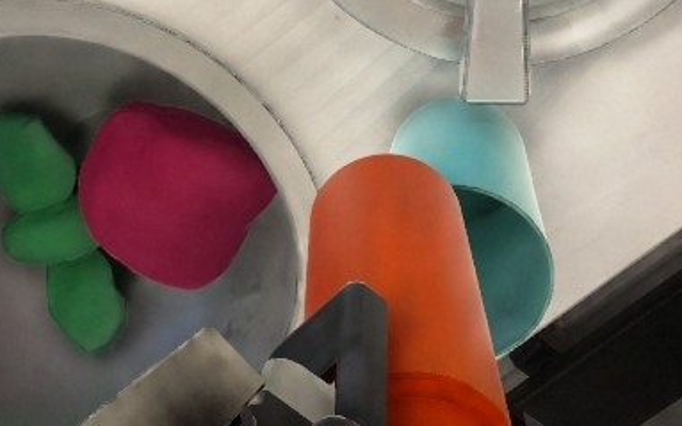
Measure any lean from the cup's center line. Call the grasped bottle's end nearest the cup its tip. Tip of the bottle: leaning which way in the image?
Left
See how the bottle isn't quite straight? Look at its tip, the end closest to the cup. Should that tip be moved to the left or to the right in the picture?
Right
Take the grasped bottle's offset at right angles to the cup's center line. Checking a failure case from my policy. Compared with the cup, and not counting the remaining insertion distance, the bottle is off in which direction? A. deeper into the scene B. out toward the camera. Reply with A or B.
B
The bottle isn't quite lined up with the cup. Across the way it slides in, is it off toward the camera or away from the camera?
toward
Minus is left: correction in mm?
16.3 mm
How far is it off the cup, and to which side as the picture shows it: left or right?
16.3 mm to the left
